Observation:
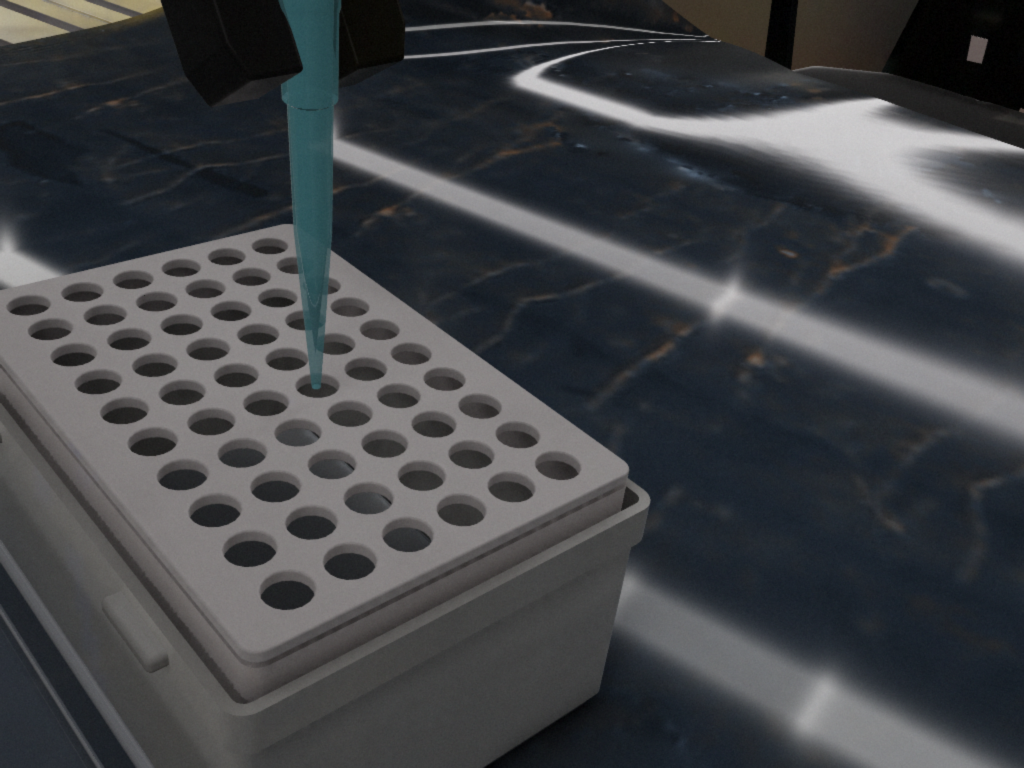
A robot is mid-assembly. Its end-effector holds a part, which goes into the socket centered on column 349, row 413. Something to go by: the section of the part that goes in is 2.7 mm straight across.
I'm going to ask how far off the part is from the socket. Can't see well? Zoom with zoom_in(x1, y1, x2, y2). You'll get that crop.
zoom_in(140, 180, 400, 440)
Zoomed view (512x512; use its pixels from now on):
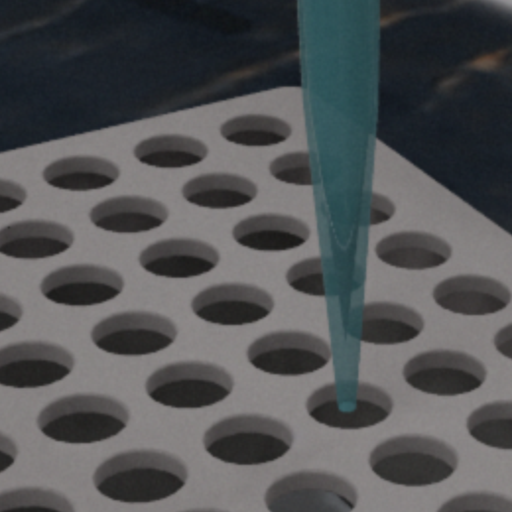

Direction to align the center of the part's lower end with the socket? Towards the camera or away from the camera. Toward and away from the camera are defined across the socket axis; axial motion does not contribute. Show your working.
Lower end at [347, 407], socket at [413, 459]
Gap along the axis ≈ 2.5 mm
Pushed straight in, it lands at [346, 430]
Its miss has a component of 28.1 px away from the camera
Scale that way ≈ 6.31 px/mm
Offset = 28.1 / 6.31 = 4.5 mm
Answer: towards

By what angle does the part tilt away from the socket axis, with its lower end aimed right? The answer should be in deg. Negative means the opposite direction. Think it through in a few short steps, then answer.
Lower end at [347, 407]
30 mm back along its center line: [341, 111]
If it were straight, that would be at [350, 105]
The difference has a component of 8.3 px left
At about 12.33 px/mm, that's 8.3 / 12.33 = 0.7 mm
Its tail end leans asin(0.7 / 30) = 1° that way, so its lower end points right
Answer: 1

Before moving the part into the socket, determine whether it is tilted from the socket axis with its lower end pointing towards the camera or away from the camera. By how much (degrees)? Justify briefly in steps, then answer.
If it were straight, the part would be seen about 56° from end-on
It's seen about 54° from end-on
Its tail end leans 56 - 54 = 2° towards the camera, so its lower end points away from the camera
Answer: 2° away
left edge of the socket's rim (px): [369, 458]
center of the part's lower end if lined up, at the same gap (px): [414, 436]
